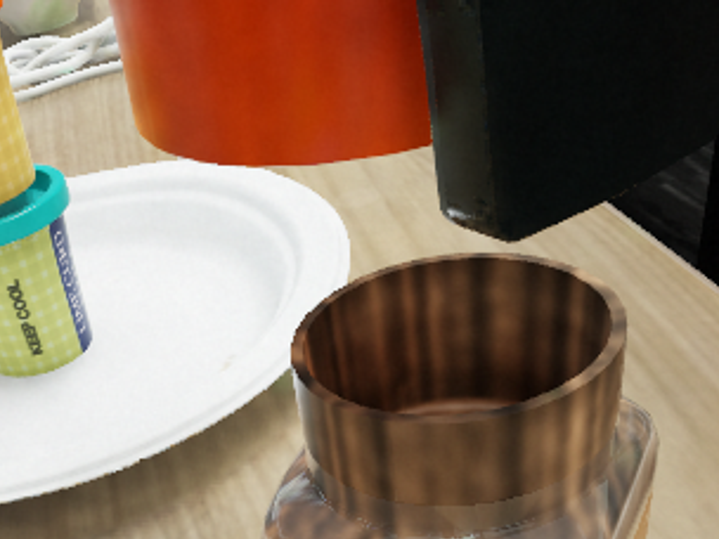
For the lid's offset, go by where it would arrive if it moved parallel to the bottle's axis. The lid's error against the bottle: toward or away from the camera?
Toward
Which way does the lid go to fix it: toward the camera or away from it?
Away from the camera, 4.1 mm.
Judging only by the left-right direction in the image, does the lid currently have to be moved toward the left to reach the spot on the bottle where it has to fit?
No
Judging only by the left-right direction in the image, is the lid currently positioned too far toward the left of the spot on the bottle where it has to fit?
Yes
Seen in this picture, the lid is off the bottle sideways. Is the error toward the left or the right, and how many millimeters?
Toward the left, 6.6 mm
